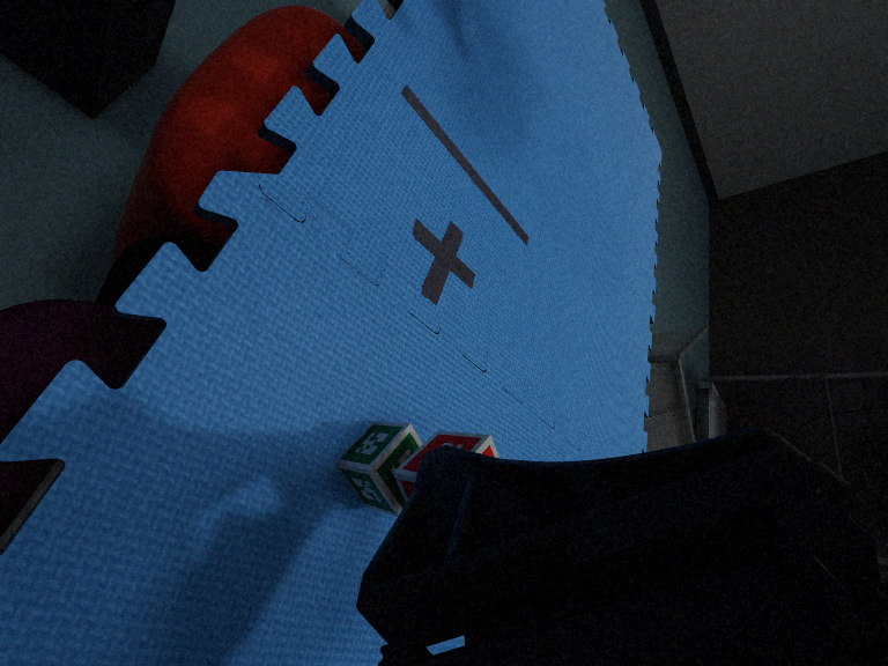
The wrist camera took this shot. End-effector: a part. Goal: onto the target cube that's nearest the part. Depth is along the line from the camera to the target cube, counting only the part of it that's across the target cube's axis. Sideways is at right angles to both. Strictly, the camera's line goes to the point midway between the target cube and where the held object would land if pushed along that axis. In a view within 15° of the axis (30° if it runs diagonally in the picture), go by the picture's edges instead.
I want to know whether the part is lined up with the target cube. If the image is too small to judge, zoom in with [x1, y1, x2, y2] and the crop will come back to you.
[320, 380, 500, 560]
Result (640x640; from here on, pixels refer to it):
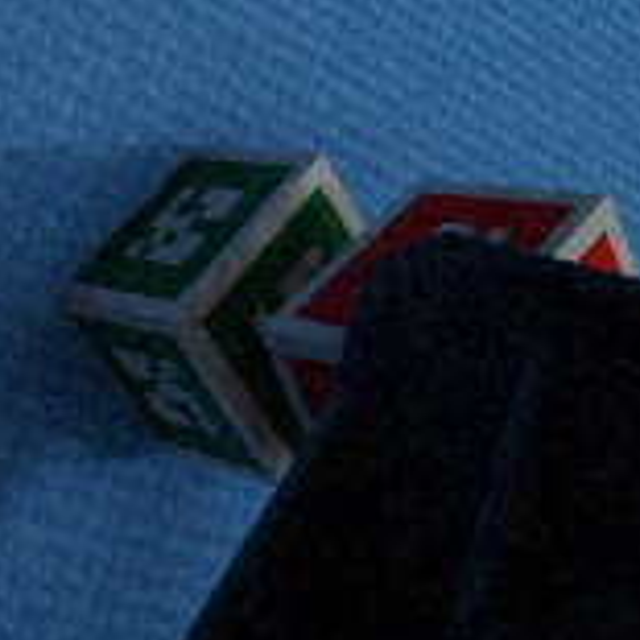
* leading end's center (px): [388, 352]
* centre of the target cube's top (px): [307, 318]
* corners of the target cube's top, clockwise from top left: [323, 151], [423, 315], [291, 495], [172, 322]
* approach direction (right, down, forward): [-0.72, 0.12, 0.69]
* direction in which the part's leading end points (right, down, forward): [-0.72, 0.11, 0.68]
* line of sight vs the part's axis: 45°
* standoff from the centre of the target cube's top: 18 mm
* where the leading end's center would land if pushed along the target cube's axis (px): [302, 334]
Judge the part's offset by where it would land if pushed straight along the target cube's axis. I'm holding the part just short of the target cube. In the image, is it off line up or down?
down
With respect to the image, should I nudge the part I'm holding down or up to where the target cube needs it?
up
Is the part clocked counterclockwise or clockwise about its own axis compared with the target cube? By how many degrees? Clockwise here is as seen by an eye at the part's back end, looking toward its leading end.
clockwise, 9°
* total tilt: 1°
